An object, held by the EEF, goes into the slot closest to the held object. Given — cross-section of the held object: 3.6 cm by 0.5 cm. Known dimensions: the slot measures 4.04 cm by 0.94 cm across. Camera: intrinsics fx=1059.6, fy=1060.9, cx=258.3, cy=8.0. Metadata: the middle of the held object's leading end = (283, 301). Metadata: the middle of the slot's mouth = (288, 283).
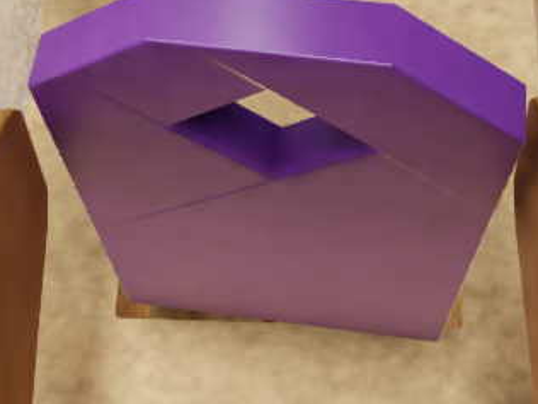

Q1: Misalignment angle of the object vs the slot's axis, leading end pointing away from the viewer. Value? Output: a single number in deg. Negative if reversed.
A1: -1
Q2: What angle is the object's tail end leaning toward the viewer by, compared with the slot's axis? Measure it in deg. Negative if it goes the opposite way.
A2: -1
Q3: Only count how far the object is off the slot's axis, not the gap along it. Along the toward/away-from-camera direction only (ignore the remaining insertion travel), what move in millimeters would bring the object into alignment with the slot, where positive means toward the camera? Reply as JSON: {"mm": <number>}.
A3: {"mm": -2}
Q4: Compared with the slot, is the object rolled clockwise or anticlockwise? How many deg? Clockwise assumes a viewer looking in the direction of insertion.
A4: clockwise, 5°
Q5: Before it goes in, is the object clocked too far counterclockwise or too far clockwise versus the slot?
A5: clockwise
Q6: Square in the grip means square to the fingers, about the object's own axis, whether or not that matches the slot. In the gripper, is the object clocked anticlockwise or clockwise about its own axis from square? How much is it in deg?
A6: clockwise, 7°
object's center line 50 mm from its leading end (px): (275, 109)
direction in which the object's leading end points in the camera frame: [0.03, 0.52, 0.85]
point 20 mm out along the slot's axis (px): (284, 226)
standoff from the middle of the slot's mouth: 1 mm
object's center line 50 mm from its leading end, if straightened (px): (269, 121)
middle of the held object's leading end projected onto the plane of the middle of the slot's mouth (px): (283, 304)
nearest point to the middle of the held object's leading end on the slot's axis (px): (288, 279)
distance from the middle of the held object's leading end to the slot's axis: 3 mm
